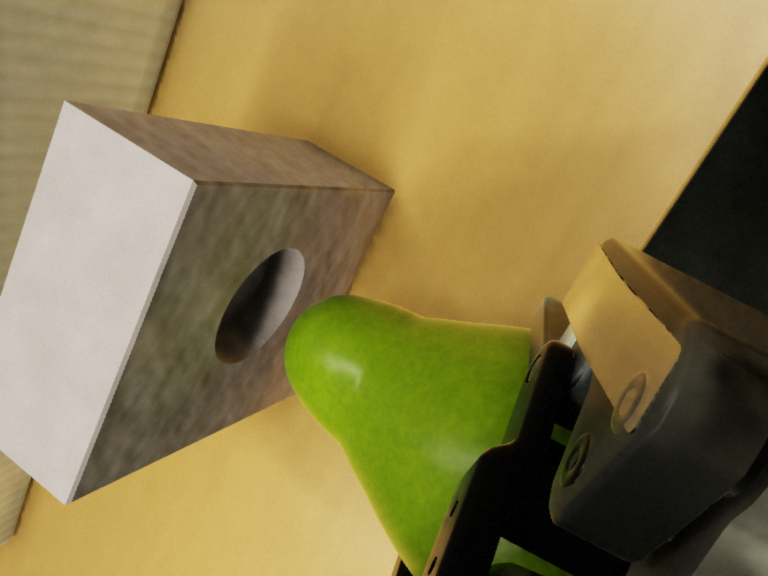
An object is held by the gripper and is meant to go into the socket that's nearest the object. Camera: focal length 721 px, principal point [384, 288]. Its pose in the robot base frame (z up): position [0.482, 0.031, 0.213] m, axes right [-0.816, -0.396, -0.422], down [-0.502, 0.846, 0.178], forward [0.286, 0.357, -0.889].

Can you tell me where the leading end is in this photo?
[300, 325]
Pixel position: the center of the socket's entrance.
[262, 306]
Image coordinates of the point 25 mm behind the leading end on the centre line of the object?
[378, 377]
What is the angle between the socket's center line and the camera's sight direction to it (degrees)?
66.1
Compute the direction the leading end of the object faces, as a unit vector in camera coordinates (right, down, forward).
[-0.81, -0.51, 0.30]
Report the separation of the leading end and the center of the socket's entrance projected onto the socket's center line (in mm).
12.5
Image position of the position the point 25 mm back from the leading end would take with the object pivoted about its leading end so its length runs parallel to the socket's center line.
[379, 377]
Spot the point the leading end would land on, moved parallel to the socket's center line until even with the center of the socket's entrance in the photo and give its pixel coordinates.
[263, 300]
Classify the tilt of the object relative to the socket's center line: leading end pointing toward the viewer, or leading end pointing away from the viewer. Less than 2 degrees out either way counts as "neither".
neither
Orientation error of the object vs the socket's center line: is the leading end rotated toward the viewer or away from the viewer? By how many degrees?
0.9 degrees away
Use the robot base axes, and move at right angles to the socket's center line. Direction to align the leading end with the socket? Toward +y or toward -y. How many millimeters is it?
2.3 mm +y
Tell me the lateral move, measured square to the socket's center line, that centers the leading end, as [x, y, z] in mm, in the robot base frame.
[0.0, 2.3, -0.8]
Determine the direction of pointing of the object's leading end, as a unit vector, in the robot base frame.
[1.00, 0.00, -0.02]
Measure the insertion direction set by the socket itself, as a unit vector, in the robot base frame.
[1.00, 0.00, 0.00]
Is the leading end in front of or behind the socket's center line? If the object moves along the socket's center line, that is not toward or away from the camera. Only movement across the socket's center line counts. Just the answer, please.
in front
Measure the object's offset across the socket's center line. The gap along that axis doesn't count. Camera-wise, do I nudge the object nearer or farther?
farther
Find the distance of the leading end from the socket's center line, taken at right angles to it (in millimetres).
2.4
